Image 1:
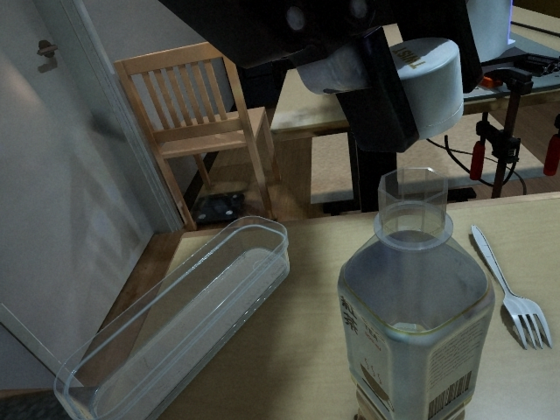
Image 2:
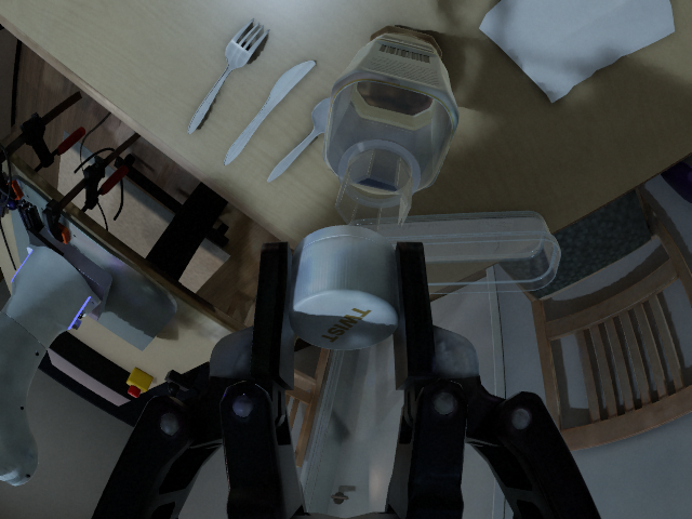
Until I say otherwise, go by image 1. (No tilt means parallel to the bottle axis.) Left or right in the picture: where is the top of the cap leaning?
Left

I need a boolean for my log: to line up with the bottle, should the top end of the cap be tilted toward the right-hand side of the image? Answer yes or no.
yes

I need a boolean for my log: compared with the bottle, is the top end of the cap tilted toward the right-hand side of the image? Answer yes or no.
no

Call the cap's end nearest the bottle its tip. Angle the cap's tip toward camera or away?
toward

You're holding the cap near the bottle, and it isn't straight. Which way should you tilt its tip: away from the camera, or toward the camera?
toward

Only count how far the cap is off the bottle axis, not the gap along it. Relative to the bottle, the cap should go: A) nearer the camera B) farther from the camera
A
